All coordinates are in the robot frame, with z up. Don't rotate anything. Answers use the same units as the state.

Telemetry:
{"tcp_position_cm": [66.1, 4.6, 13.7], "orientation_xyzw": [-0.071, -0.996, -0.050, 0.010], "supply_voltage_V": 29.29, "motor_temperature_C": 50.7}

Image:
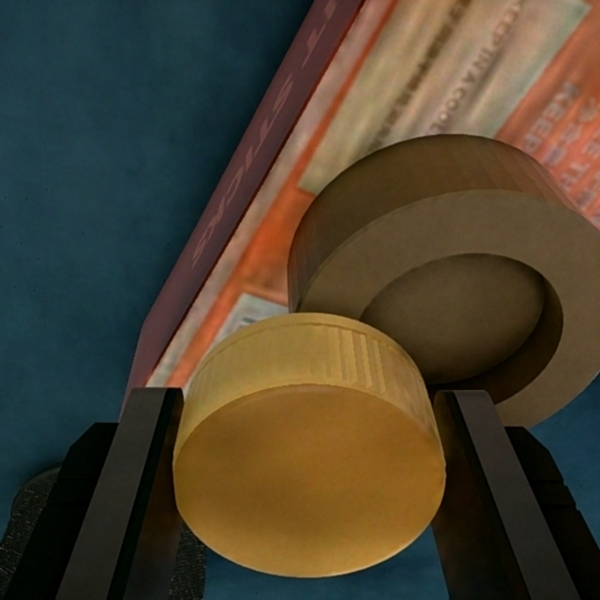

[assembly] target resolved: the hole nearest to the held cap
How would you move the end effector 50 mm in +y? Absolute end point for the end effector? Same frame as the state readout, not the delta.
[66.1, 9.6, 13.7]
